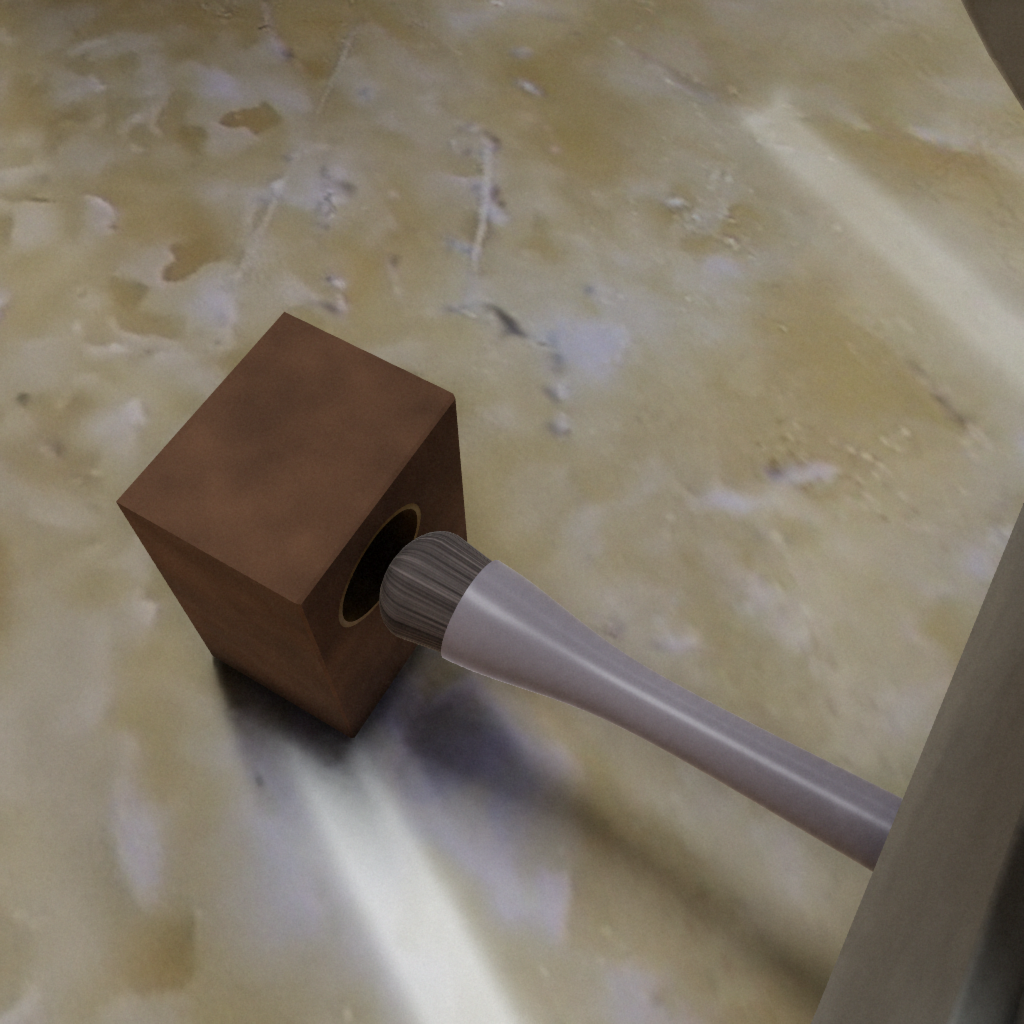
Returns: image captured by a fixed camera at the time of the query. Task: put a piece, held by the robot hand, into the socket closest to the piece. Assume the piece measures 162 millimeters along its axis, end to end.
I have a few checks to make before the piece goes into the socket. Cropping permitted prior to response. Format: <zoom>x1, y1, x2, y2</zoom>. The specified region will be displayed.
<zoom>310, 300, 810, 800</zoom>
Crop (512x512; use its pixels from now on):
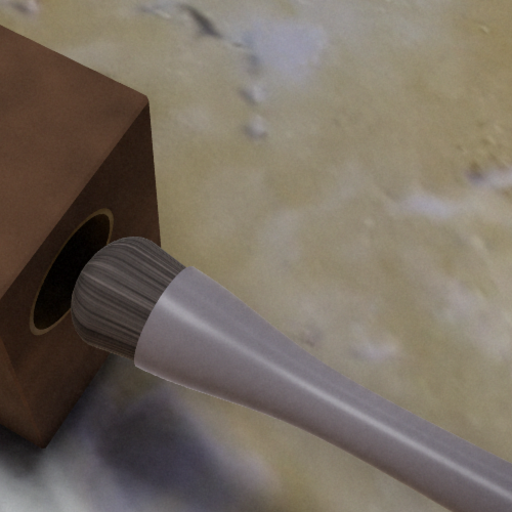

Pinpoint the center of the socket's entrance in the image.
(72, 271)

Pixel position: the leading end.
(85, 272)

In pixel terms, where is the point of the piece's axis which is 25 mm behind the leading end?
(240, 357)

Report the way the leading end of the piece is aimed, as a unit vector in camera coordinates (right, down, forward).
[-0.86, -0.44, 0.27]

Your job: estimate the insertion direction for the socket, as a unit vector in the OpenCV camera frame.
[-0.86, -0.44, 0.26]

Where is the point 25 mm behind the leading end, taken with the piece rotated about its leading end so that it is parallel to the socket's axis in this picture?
(241, 357)

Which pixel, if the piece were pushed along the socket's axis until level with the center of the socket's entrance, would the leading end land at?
(71, 265)

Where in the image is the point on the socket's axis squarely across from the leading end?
(86, 278)

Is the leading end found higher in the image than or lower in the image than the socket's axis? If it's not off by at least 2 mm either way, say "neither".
neither

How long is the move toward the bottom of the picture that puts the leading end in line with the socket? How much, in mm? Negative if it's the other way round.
0.6

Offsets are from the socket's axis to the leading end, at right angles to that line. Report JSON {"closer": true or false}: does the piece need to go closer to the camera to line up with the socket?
{"closer": false}

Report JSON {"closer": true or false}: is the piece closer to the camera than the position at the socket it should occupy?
{"closer": true}
